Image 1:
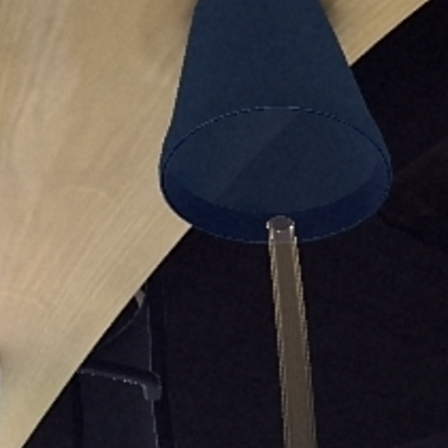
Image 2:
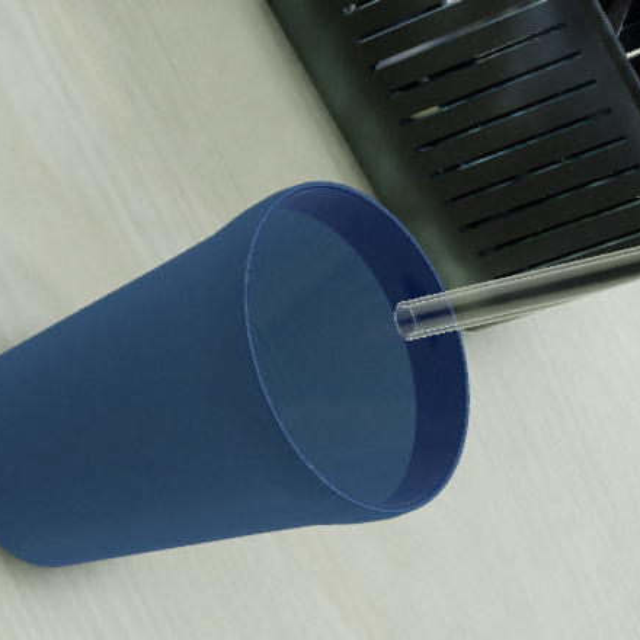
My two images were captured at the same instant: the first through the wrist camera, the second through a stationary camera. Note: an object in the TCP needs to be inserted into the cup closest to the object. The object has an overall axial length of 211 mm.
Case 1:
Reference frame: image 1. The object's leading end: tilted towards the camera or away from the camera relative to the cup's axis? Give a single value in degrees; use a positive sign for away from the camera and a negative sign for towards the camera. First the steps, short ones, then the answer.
Leading end at [280, 223]
50 mm back along its center line: [291, 331]
If it were straight, that would be at [288, 339]
The difference has a component of 7.2 px towards the camera
At about 1.29 px/mm, that's 7.2 / 1.29 = 5.6 mm
Its tail end leans asin(5.6 / 50) = 6° that way, so its leading end points away from the camera
=> 6

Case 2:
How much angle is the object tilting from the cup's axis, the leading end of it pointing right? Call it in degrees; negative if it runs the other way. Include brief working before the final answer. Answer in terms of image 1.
Leading end at [280, 223]
50 mm back along its center line: [291, 331]
If it were straight, that would be at [288, 339]
The difference has a component of 4.0 px right
At about 3.04 px/mm, that's 4.0 / 3.04 = 1.3 mm
Its tail end leans asin(1.3 / 50) = 1° that way, so its leading end points left
=> -1

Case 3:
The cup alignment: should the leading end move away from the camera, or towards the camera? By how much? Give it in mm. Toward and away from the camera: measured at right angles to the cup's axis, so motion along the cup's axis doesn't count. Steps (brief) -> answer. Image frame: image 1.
Image 1: leading end at [280, 223], cup at [276, 184]
Image 2: leading end at [405, 321], cup at [362, 346]
Let g be the gap along the axis, d the offset away from image 1's camera, and s the offset to the right in image 1
s ≈ 0.4 mm
In image 1 it looks 15.3 mm out along the axis: 0.76 g + 0.65 d = 15.3
In image 2 it looks 11.9 mm out along the axis: 0.8 g - 0.43 d - 0.42 s = 11.9
Solving: g = 17.0 mm, d = 3.6 mm
=> 3.6 mm towards

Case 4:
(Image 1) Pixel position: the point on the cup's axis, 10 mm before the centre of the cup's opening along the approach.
[277, 203]

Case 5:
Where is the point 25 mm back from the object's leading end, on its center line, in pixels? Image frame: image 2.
[491, 301]

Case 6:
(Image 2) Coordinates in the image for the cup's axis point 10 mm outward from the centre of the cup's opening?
[393, 335]

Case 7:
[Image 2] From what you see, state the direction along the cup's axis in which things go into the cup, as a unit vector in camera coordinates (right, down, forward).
[-0.76, 0.22, 0.61]

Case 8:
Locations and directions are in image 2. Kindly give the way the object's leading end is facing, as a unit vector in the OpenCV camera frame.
[-0.83, 0.14, 0.55]

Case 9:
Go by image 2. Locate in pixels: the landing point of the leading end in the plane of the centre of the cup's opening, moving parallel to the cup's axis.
[352, 339]

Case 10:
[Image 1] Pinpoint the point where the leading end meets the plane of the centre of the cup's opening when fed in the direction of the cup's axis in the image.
[277, 190]
